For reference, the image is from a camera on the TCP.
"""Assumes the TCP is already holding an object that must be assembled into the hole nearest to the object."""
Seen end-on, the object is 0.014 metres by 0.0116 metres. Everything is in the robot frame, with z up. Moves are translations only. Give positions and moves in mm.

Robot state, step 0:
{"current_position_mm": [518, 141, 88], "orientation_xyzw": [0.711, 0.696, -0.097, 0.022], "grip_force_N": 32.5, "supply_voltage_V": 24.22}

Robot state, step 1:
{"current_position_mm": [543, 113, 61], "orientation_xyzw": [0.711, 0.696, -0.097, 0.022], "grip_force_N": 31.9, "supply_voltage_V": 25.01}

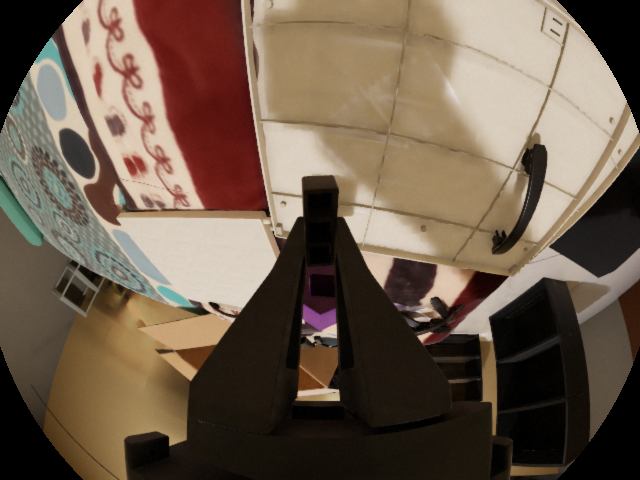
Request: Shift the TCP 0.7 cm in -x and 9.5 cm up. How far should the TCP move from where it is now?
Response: [-7, 0, 95]

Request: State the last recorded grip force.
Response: 31.9 N
